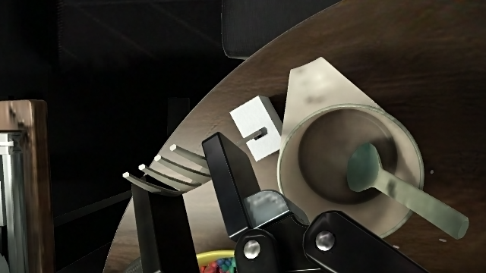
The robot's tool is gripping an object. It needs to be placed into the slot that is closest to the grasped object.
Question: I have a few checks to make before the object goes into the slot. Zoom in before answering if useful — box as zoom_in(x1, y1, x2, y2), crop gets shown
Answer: zoom_in(200, 80, 300, 180)
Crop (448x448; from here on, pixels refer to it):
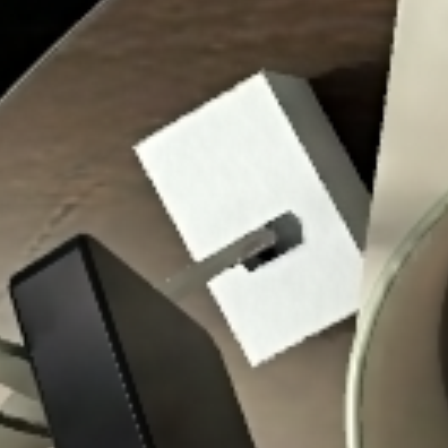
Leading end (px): [248, 248]
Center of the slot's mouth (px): [269, 241]
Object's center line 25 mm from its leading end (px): [217, 267]
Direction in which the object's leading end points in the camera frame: [0.20, -0.11, 0.97]
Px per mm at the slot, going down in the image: 6.0
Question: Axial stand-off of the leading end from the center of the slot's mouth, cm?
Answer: Can't tell exactly from nearly end-on: roughly 0.40 to 3.50 cm. A side view would settle it.
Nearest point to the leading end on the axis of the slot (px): [231, 251]
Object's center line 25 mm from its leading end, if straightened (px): [210, 258]
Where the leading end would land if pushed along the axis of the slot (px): [285, 239]
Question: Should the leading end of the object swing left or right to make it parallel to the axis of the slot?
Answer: Right
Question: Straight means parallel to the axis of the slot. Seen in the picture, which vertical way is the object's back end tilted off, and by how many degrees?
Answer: Down, 2.9°
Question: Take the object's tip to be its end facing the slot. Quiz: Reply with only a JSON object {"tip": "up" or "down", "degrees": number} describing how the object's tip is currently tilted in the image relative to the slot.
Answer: {"tip": "up", "degrees": 2.9}
